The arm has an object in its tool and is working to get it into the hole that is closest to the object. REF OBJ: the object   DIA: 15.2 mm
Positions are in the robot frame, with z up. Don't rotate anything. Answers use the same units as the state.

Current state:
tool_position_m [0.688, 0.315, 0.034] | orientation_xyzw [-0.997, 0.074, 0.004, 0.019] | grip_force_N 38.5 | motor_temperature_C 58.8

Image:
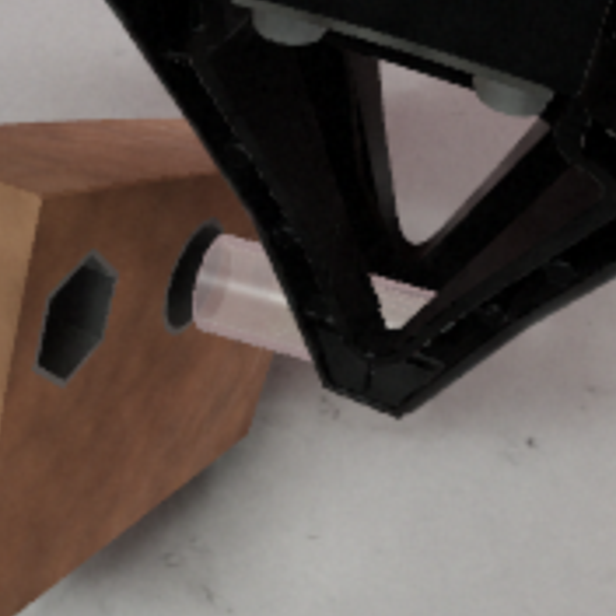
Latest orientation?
[-0.997, 0.074, 0.004, 0.019]

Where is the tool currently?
[0.688, 0.315, 0.034]
